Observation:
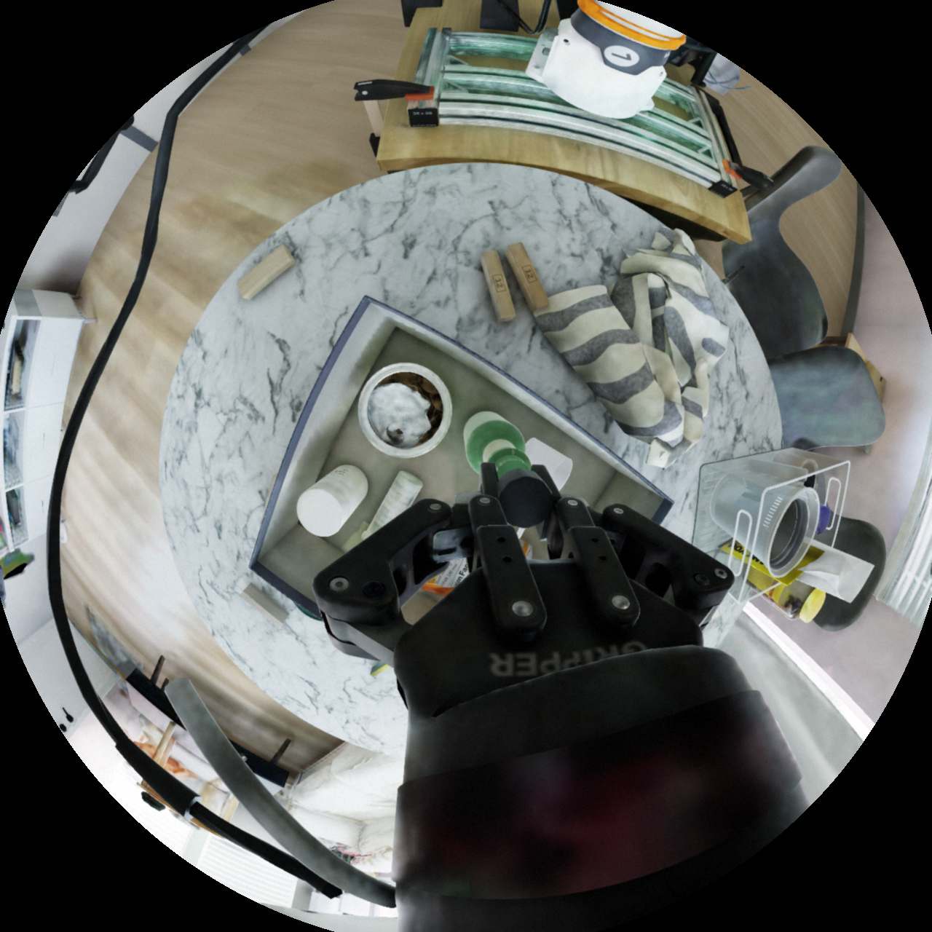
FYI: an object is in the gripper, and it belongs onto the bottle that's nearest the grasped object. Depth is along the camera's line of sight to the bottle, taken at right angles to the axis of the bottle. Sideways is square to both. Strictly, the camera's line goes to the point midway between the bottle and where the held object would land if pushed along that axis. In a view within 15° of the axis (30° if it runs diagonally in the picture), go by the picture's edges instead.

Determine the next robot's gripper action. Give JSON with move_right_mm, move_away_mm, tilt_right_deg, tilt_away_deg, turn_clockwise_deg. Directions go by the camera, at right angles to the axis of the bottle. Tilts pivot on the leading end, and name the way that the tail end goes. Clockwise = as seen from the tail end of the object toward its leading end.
{"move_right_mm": 0.9, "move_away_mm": 5.2, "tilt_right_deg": 1, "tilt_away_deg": 0, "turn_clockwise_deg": 0}
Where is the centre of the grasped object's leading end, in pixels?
(519, 492)
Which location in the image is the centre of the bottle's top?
(513, 478)
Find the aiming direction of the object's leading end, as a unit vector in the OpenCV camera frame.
[-0.01, -0.24, 0.97]
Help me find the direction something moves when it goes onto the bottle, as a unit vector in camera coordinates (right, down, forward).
[-0.03, -0.23, 0.97]
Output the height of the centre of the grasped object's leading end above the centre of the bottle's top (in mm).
37.2 mm
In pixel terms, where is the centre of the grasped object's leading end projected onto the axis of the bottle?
(526, 500)
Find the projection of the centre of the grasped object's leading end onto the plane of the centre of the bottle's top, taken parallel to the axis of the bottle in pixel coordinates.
(507, 471)
